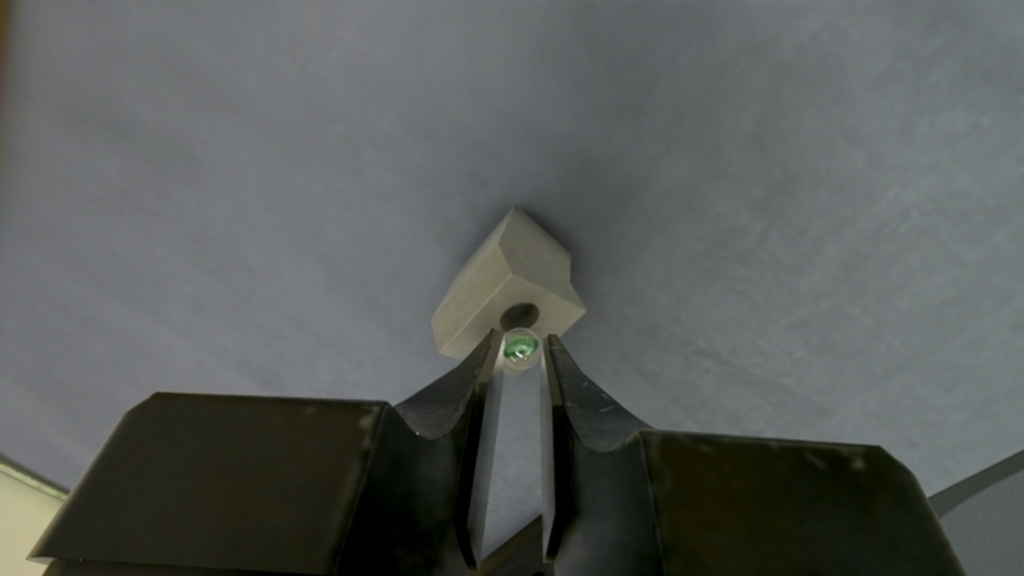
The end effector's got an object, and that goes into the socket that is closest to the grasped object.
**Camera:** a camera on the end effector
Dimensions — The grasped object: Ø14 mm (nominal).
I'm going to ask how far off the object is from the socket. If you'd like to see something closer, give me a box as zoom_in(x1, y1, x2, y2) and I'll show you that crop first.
zoom_in(450, 270, 570, 390)
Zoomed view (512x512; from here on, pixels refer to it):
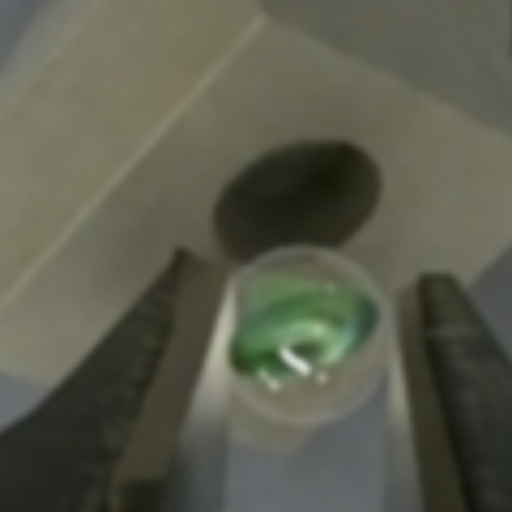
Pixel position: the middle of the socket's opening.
(297, 205)
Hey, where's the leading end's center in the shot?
(278, 262)
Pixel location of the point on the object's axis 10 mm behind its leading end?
(314, 367)
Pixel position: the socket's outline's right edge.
(380, 170)
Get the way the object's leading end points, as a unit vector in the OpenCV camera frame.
[-0.28, -0.77, 0.58]
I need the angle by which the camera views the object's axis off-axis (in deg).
60.1
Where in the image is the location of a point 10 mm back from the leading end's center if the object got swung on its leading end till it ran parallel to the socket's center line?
(316, 355)
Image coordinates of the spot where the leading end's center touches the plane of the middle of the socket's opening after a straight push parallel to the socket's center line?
(262, 223)
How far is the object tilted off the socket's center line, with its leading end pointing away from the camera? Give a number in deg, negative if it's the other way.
-9.2
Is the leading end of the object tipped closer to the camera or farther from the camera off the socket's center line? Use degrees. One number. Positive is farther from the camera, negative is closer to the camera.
-9.2
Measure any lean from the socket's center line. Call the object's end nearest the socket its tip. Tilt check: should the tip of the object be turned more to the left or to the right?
left
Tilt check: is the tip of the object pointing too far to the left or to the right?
right
